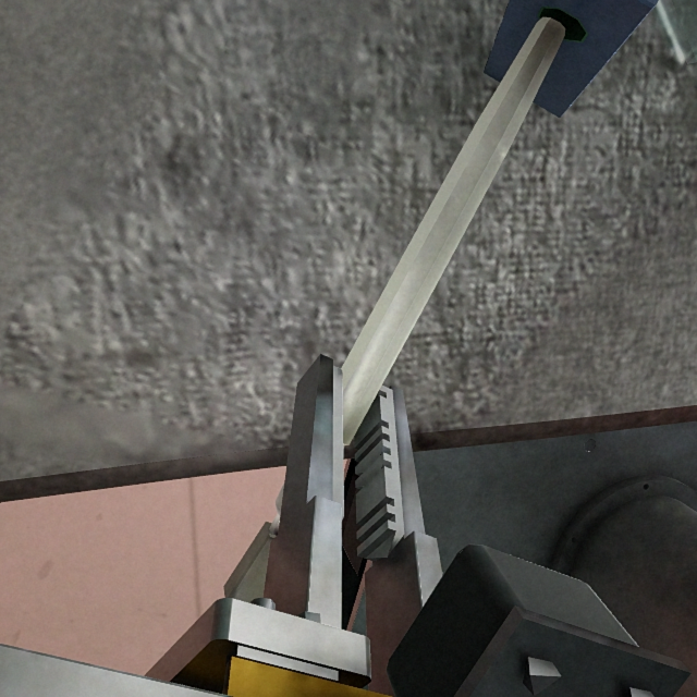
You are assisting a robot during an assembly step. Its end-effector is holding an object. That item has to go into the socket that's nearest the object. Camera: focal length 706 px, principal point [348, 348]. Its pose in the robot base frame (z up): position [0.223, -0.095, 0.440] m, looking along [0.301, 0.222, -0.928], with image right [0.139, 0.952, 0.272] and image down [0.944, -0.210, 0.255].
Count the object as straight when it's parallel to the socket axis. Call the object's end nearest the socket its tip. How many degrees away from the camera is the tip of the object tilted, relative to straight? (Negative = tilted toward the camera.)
-5°
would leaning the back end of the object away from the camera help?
no
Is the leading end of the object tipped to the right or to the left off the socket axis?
Left
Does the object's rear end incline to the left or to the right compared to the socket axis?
Right
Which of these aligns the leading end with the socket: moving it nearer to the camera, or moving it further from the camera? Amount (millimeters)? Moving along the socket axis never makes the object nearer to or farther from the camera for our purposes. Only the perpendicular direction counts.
0 mm
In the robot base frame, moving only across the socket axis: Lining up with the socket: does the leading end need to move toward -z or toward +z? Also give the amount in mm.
1 mm +z
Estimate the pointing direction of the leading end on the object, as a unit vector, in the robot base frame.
[-0.81, 0.59, 0.07]
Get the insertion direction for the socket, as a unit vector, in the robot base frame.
[-0.76, 0.65, 0.00]
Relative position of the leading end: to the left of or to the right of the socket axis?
Left
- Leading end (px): [553, 24]
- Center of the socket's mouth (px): [562, 24]
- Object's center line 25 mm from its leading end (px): [497, 126]
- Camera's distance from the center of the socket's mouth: 18.1 cm
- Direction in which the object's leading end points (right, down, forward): [0.46, -0.87, -0.18]
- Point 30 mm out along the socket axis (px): [490, 141]
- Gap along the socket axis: 1 mm
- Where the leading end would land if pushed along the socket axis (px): [555, 21]
